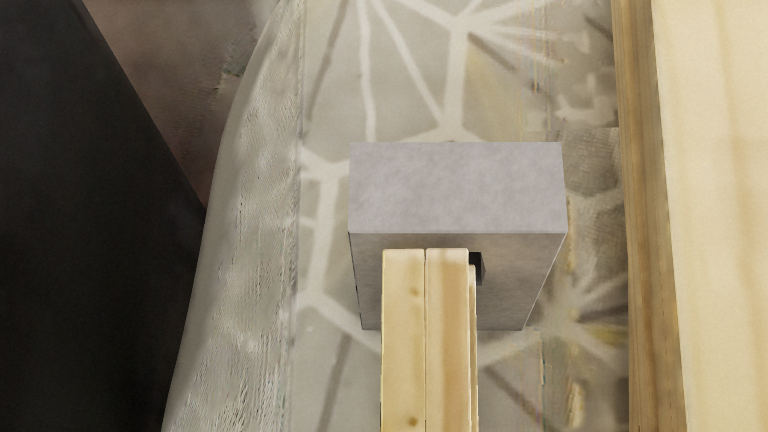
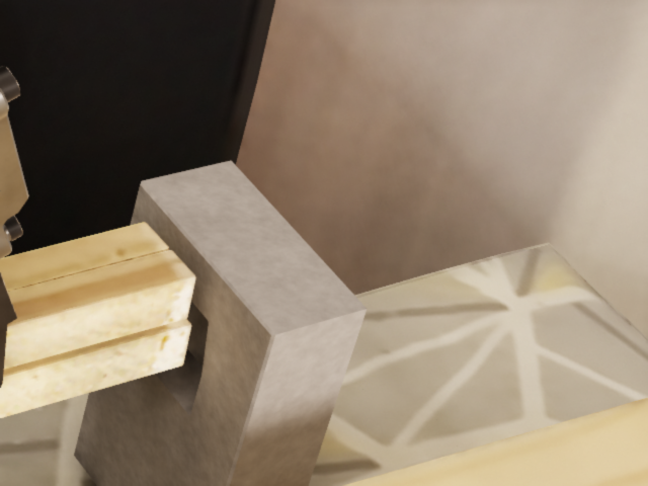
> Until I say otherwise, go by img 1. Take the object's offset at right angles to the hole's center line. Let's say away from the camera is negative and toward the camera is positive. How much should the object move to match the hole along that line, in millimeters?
-12.7 mm

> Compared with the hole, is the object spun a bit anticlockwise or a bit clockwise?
anticlockwise

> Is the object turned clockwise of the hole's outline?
No.

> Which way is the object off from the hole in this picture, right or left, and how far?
Left, 2.2 mm

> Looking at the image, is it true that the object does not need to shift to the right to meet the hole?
No

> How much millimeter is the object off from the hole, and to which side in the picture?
2.2 mm to the left
